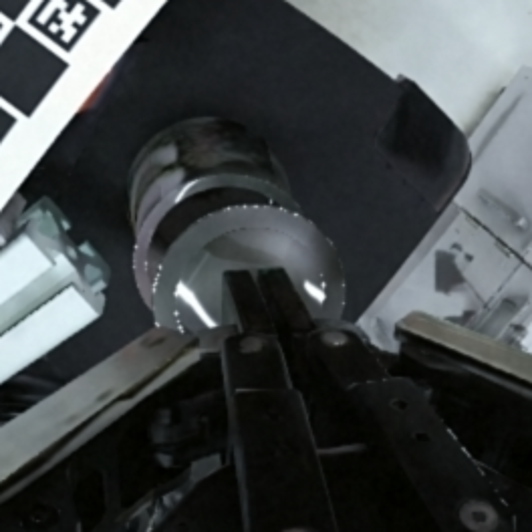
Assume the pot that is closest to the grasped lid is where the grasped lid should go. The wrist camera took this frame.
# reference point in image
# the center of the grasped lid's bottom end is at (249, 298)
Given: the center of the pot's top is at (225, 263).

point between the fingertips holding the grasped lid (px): (253, 302)
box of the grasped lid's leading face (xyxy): [152, 203, 344, 383]
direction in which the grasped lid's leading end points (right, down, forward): [0.08, -0.34, 0.94]
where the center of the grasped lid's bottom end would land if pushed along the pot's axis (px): (244, 278)
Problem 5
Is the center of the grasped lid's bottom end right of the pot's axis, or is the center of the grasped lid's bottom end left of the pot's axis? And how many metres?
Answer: right, 0.004 m
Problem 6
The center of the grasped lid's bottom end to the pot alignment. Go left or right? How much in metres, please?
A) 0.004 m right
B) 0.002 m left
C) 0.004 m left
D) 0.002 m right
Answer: C
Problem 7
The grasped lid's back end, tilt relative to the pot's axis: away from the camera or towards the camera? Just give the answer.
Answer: towards
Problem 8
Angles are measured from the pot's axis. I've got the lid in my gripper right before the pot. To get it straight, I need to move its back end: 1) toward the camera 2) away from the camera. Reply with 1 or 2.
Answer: 2
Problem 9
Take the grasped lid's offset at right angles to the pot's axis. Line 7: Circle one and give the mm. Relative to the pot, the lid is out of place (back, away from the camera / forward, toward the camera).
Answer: Back, away from the camera, 6 mm
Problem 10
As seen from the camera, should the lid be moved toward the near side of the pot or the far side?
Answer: near
